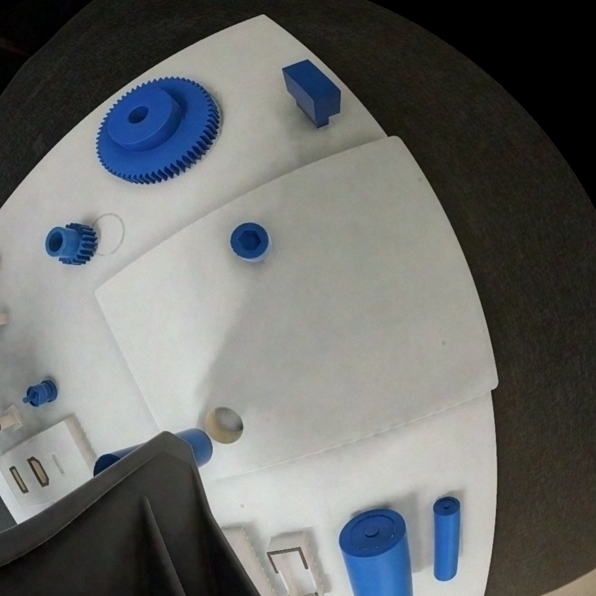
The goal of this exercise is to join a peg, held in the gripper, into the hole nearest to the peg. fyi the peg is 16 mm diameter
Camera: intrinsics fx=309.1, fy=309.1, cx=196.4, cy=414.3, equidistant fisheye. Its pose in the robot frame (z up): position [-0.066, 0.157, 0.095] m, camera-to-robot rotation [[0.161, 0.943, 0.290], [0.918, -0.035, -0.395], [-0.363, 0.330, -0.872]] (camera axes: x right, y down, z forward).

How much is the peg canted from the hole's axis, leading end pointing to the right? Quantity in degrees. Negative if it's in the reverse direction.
7
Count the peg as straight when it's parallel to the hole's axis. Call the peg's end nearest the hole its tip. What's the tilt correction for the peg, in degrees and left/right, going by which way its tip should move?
7° left
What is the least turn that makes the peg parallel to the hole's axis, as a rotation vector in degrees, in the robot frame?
[-5, 13, 0]
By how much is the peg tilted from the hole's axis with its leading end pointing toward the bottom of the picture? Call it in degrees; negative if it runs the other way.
12
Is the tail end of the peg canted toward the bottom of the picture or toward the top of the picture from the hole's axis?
Up
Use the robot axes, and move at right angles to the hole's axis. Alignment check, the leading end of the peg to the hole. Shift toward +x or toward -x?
-x
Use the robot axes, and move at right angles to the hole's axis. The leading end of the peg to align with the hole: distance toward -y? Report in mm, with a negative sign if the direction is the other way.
-9.0
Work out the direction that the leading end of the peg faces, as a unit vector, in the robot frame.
[0.23, 0.09, -0.97]
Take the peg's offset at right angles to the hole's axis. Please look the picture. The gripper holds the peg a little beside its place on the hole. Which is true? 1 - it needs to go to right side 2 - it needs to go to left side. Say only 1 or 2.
1
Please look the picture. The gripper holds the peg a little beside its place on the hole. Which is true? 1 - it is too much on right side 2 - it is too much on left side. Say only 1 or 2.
2
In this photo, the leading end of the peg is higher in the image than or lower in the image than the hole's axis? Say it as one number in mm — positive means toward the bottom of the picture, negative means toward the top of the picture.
6.0
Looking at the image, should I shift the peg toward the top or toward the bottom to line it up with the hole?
Shift it toward the top of the image.
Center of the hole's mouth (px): (223,425)
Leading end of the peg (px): (195,447)
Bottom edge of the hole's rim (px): (223,443)
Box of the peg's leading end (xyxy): [178, 428, 213, 466]
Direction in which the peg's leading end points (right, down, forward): [0.47, -0.11, 0.88]
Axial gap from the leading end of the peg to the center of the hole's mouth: 12.2 mm
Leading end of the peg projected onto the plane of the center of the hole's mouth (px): (205,435)
